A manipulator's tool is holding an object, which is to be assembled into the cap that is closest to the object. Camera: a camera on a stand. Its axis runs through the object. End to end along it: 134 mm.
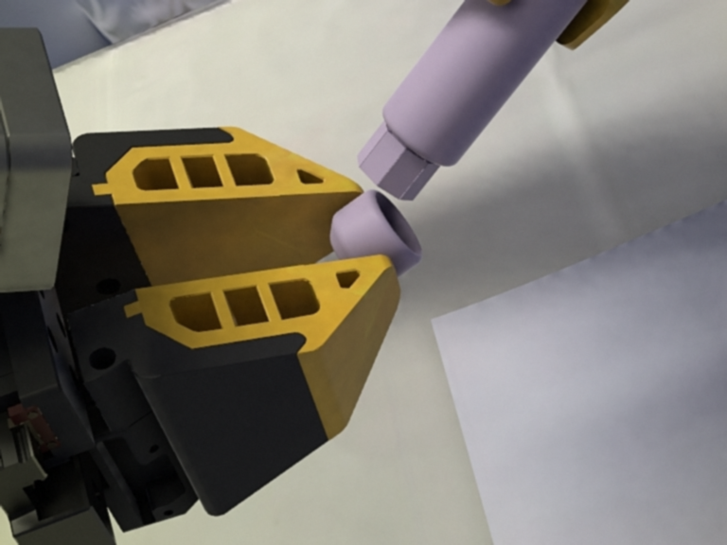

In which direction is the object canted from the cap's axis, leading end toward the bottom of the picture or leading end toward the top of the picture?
Down
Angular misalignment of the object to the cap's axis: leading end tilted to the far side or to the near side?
Far side
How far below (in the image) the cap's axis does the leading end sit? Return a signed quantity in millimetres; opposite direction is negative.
-10.6
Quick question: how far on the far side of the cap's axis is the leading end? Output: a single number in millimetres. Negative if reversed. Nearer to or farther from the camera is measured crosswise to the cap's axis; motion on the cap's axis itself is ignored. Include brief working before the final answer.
Leading end at (384, 178), cap at (398, 223)
Gap along the axis ≈ 5.1 mm
Pushed straight in, it lands at (367, 190)
Its miss has a component of 6.2 px to the near side
Scale that way ≈ 0.9 px/mm
Offset = 6.2 / 0.9 = 6.9 mm
Answer: -6.9
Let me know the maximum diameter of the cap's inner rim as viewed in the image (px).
76 px
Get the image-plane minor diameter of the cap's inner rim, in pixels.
16 px
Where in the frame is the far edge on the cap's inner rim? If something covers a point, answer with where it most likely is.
(404, 218)
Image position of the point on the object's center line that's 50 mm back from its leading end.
(515, 10)
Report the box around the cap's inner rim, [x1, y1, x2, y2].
[375, 192, 421, 255]
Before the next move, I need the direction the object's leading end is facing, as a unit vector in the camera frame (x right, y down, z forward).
[-0.58, 0.73, 0.36]
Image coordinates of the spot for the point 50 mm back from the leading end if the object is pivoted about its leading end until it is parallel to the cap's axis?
(559, 53)
